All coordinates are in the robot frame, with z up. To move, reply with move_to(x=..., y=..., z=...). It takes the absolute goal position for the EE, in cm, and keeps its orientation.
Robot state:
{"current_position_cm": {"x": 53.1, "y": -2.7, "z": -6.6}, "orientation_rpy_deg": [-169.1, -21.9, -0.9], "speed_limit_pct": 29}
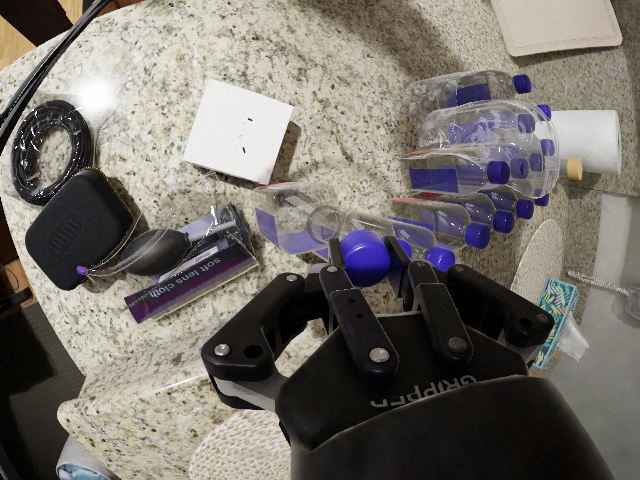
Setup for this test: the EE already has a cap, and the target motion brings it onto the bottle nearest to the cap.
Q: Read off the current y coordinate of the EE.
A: -2.7 cm

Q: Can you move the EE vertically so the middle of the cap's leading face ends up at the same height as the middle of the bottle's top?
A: move_to(x=53.1, y=-2.7, z=-10.2)
